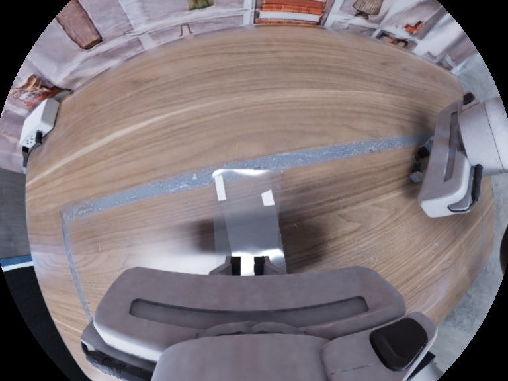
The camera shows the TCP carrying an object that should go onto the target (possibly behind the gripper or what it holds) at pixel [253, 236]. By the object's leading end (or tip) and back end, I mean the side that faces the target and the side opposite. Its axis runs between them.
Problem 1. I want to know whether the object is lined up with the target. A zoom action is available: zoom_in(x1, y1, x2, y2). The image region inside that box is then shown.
zoom_in(110, 100, 340, 330)
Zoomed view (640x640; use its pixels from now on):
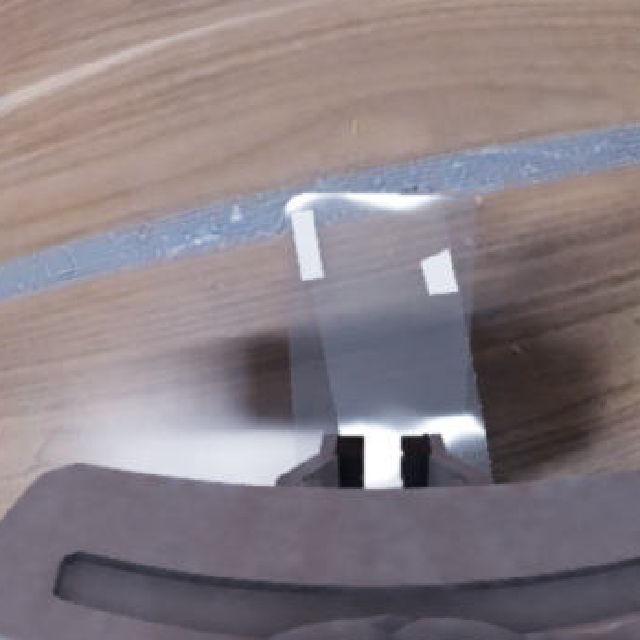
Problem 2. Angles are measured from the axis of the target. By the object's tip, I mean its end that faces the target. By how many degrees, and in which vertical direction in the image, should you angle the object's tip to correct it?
16° down
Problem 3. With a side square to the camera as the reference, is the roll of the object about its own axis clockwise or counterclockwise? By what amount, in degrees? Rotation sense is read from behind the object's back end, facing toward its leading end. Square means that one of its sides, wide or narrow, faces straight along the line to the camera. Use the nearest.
Clockwise, 1°
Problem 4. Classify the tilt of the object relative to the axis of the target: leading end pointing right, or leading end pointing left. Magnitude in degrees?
0°
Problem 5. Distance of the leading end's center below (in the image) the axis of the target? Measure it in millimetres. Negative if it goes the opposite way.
+7.3
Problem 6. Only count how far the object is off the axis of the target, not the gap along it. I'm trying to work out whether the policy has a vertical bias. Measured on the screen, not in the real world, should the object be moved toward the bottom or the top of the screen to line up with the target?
Top
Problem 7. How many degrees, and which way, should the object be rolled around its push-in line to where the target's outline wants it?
11° counterclockwise.
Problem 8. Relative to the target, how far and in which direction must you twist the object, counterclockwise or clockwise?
Twist it 11° counterclockwise.
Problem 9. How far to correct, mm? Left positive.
-8.0 mm
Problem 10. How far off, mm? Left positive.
8.0 mm
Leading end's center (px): (378, 415)
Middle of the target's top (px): (398, 380)
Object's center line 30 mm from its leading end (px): (379, 463)
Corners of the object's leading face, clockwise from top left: (285, 193), (476, 196), (450, 564), (307, 564)
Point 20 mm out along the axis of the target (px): (400, 388)
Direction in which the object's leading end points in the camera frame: [-0.04, -0.18, 0.98]
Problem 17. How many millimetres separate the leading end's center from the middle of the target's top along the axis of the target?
Can't tell exactly from nearly end-on: probably 16 to 38 mm. A side view would settle it.
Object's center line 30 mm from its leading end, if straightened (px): (378, 438)
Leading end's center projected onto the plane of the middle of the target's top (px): (379, 397)
